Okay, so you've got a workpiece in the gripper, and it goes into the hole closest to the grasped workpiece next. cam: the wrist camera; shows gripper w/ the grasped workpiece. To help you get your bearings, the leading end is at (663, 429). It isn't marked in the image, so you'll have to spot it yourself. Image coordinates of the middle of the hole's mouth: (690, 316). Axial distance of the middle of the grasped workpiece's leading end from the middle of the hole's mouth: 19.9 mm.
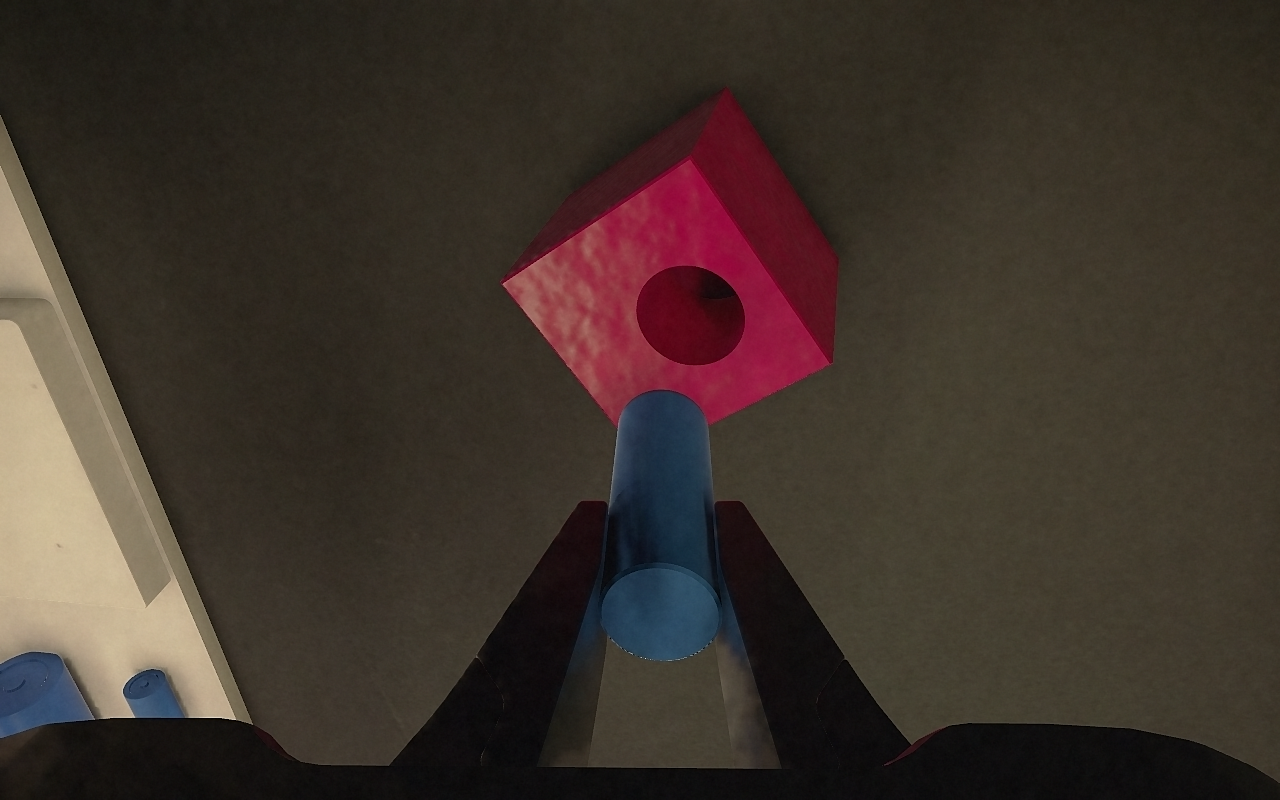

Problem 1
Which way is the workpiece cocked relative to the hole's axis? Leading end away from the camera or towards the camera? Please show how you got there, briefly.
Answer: If it were straight, the workpiece would be seen about 35° from end-on
It's seen about 28° from end-on
Its tail end leans 35 - 28 = 7° towards the camera, so its leading end points away from the camera
Final answer: Away
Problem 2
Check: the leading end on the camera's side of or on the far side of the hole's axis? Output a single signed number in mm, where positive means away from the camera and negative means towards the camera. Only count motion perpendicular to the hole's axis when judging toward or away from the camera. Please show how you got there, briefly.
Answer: Leading end at (663, 429), hole at (690, 316)
Gap along the axis ≈ 19.9 mm
Pushed straight in, it lands at (681, 374)
Its miss has a component of 57.5 px away from the camera
Scale that way ≈ 4.55 px/mm
Offset = 57.5 / 4.55 = 12.6 mm
Final answer: +12.6
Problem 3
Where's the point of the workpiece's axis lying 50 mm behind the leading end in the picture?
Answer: (658, 611)
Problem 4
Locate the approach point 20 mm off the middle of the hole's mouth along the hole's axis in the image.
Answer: (671, 368)
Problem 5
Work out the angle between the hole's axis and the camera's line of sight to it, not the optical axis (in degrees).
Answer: 28°
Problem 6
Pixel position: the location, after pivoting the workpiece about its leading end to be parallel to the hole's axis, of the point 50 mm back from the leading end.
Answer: (596, 630)
